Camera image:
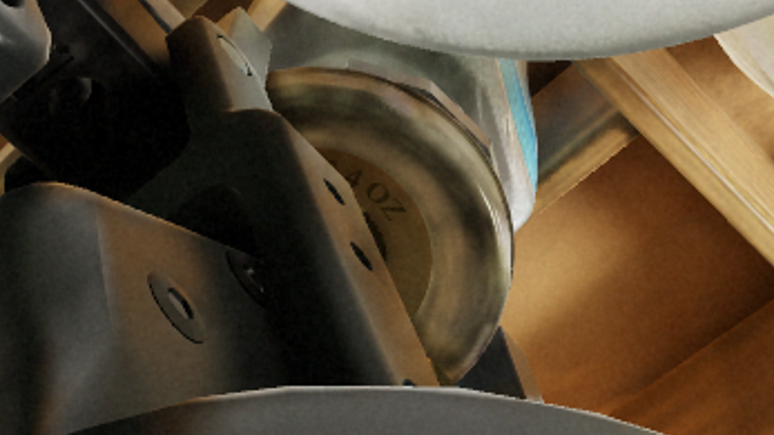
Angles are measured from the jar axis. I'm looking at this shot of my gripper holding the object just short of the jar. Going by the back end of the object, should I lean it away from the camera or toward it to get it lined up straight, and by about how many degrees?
Away from the camera, 4°
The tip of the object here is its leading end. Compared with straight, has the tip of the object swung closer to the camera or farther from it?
farther
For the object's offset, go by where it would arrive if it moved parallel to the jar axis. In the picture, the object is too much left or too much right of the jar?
Too much left
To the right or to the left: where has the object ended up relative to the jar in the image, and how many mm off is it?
To the left, 2.1 mm
